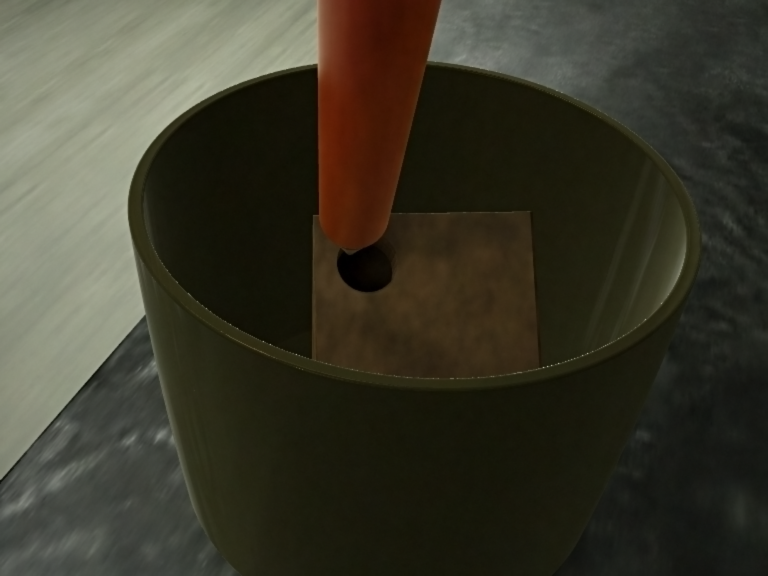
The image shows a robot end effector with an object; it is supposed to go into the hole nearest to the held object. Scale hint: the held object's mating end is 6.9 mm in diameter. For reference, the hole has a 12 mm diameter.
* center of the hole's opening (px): (367, 262)
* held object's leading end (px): (349, 251)
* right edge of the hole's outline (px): (397, 262)
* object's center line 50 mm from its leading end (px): (360, 157)
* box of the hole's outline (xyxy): [336, 232, 397, 292]
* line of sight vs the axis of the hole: 11°
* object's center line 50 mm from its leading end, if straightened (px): (364, 186)
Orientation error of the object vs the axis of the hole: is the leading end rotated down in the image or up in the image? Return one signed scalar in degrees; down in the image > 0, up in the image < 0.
5
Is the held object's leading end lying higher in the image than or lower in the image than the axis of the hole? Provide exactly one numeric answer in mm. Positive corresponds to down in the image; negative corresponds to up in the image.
-1.9
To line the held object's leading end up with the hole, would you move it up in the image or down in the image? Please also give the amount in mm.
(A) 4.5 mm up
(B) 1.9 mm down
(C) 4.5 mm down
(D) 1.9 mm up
B
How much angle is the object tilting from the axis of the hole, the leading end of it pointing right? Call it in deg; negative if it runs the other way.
1
